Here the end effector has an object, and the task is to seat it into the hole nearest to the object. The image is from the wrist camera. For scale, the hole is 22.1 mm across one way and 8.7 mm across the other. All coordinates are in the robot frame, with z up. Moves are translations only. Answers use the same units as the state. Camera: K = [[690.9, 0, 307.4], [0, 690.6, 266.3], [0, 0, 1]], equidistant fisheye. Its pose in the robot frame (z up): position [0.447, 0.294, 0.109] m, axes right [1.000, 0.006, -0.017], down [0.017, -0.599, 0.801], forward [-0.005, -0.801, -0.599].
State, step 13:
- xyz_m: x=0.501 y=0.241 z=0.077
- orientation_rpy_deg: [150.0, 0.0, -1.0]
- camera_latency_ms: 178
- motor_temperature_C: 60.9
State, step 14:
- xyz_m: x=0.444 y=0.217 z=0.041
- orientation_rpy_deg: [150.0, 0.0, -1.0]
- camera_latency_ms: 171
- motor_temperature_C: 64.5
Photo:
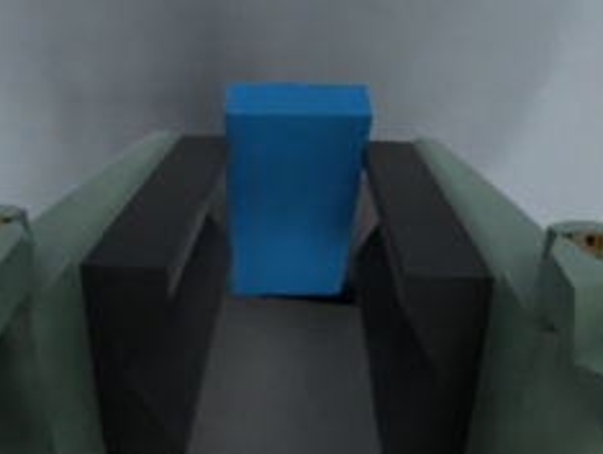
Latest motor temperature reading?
64.5 C

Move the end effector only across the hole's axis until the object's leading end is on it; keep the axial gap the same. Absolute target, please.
x=0.449 y=0.216 z=0.039

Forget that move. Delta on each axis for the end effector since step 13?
x=-0.057 y=-0.024 z=-0.036
